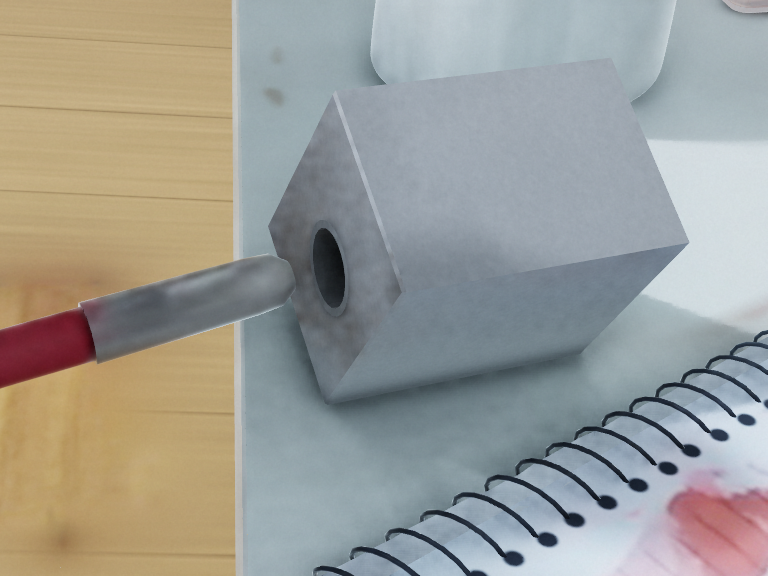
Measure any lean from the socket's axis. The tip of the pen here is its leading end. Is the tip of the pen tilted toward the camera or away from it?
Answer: toward
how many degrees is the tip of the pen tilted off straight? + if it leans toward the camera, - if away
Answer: +5°
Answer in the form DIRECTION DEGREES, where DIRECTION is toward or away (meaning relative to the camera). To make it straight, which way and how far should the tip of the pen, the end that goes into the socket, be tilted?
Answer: away 5
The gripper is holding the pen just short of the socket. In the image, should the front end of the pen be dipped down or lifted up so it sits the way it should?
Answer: down
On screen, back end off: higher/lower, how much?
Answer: Lower, 6°
